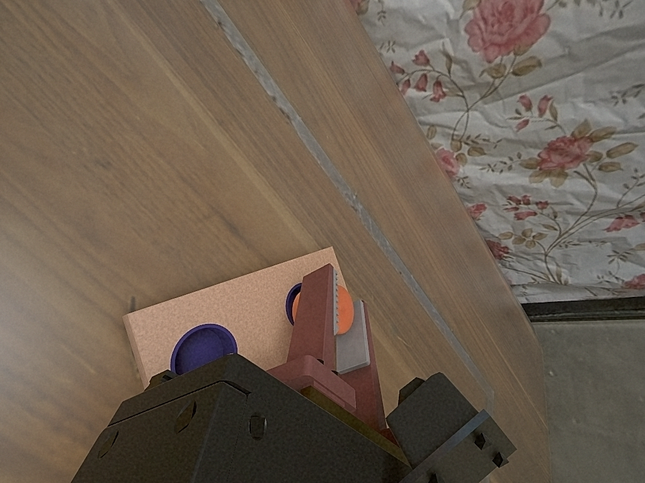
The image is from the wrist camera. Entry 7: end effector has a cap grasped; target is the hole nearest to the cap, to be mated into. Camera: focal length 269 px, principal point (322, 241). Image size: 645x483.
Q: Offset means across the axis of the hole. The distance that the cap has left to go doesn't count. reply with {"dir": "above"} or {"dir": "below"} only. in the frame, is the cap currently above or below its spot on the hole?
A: {"dir": "below"}
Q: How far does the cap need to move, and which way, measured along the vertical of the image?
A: 3.8 mm toward the top
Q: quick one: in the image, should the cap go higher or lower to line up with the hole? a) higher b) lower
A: a
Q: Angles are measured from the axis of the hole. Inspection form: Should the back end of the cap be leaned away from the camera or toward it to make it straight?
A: The back end should be leaned 9° toward the camera.
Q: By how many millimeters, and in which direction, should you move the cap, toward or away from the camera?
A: 6.8 mm away from the camera
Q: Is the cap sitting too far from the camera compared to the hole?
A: No
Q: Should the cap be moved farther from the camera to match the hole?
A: Yes
